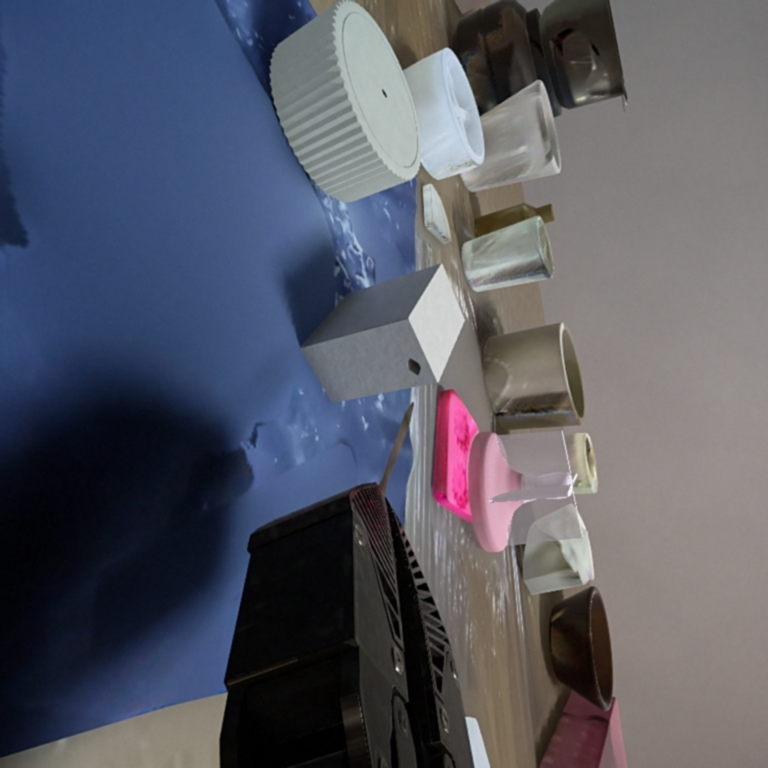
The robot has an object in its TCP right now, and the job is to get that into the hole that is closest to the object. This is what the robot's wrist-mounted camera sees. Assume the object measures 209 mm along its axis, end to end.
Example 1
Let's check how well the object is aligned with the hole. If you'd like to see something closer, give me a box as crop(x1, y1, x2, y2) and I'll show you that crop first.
crop(350, 310, 480, 440)
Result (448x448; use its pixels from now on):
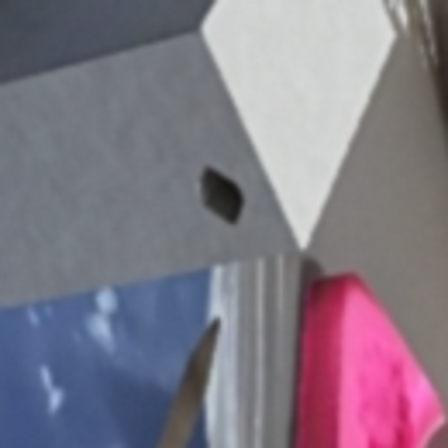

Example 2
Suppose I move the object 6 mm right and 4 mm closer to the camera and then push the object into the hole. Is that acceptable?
Not yet. That move goes the wrong way. Tilt the object's back end 3° left, pivoting on its leading end. Shift the object 6 mm left and 4 mm closer to the camera. Then guide it straight in.

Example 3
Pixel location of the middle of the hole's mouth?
[220, 196]

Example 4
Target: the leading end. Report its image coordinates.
[218, 318]

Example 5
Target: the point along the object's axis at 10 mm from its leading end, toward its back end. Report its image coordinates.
[198, 373]

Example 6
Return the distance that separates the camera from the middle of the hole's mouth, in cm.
21.4 cm

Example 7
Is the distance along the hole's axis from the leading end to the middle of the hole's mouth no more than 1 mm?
no

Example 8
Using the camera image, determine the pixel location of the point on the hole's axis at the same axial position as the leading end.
[180, 274]

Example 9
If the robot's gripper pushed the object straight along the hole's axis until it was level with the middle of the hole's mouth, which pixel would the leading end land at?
[255, 238]
